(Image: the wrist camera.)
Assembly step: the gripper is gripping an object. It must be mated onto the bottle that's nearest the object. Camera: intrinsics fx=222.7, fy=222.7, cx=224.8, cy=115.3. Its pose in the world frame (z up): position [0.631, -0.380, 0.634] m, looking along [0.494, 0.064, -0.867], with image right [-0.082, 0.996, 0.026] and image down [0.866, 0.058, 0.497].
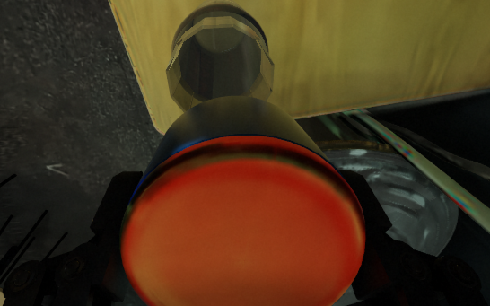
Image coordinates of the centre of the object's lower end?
(234, 169)

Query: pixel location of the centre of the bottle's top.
(220, 81)

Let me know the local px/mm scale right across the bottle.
1.9

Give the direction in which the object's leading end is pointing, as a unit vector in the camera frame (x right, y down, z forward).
[-0.02, -0.30, 0.95]

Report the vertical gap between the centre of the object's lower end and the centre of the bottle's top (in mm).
40.7 mm

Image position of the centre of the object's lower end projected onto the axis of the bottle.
(221, 121)

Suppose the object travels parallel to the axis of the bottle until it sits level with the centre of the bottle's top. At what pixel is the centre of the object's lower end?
(229, 119)

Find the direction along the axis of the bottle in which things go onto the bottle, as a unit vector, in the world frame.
[0.00, 0.00, -1.00]

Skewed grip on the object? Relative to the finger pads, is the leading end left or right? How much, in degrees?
0 deg

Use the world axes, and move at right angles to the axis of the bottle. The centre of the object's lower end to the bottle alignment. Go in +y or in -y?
-y

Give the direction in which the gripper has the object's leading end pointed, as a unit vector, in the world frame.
[0.21, 0.02, -0.98]

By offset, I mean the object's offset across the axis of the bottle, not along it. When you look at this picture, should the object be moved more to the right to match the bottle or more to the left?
left

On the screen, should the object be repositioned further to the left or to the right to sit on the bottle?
It should be repositioned further to the left.

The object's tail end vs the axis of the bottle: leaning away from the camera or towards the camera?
Towards

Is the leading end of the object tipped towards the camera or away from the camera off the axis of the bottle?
Away

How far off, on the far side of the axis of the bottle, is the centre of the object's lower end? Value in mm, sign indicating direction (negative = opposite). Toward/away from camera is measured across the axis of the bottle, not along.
23.4

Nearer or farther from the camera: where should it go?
nearer
